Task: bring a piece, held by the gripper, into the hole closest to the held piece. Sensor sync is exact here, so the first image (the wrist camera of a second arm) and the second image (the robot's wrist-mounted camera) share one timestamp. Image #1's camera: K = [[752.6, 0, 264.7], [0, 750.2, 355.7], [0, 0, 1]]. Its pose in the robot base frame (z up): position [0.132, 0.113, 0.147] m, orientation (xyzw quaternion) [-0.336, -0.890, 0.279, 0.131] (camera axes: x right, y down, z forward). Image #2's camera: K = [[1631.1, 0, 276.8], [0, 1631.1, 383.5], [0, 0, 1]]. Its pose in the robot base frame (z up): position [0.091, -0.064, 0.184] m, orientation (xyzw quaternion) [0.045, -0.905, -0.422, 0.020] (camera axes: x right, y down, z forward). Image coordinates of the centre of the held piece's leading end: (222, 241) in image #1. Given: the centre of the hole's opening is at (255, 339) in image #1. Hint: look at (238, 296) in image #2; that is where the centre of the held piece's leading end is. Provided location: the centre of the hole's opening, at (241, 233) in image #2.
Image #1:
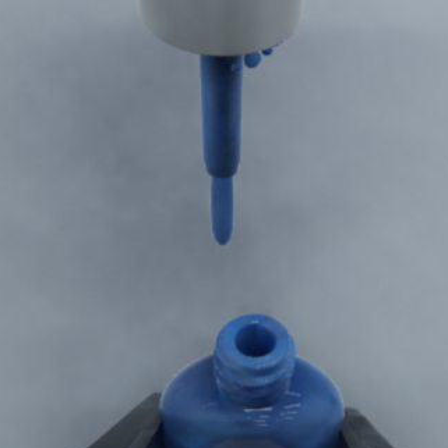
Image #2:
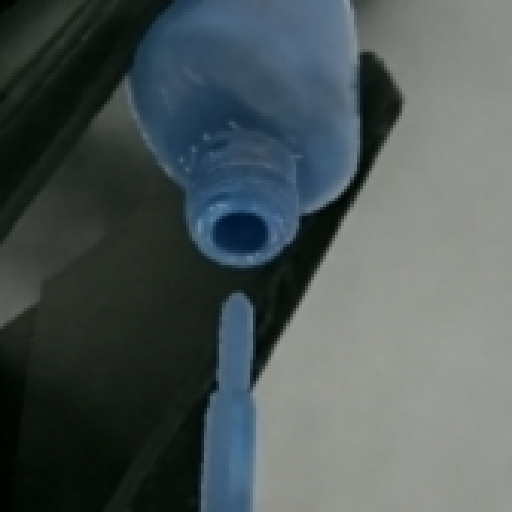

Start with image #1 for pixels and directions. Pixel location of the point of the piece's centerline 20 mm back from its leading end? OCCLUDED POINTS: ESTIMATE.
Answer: (221, 124)
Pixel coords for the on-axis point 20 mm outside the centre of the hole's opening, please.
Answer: (260, 248)
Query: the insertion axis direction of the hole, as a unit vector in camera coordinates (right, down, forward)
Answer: [-0.05, 0.58, 0.81]
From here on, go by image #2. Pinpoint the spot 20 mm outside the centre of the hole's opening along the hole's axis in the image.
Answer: (237, 371)
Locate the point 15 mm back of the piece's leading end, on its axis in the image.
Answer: (232, 413)
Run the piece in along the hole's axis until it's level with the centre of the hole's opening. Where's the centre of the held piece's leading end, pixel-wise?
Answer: (241, 187)
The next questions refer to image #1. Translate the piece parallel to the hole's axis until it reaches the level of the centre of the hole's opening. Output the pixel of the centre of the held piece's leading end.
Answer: (222, 314)
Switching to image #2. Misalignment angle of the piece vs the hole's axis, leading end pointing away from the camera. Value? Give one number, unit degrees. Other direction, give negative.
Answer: -1
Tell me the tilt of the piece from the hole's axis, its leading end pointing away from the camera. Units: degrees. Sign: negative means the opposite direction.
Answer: -1
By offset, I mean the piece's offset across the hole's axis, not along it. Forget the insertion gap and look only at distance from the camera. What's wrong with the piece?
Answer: Too close to the camera.
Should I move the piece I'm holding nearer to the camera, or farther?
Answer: I should move it farther.
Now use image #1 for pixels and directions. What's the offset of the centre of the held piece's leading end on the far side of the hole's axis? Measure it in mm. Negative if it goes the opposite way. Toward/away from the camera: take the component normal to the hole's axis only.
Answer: 4.8
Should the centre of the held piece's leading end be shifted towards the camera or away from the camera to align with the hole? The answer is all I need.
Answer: Towards
